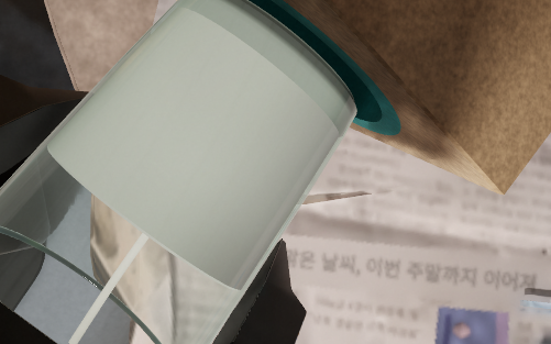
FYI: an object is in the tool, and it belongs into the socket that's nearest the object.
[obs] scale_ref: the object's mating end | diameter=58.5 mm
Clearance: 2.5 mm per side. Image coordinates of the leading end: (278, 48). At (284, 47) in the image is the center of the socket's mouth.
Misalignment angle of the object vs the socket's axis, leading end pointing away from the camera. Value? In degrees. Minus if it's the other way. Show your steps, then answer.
If it were straight, the object would be seen about 79° from end-on
It's seen about 78° from end-on
Its tail end leans 79 - 78 = 1° closer to the camera, so its leading end points farther from the camera
So: +1
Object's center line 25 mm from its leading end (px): (219, 124)
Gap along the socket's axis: 1.8 mm
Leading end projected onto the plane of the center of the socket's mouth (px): (282, 43)
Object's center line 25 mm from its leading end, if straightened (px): (218, 124)
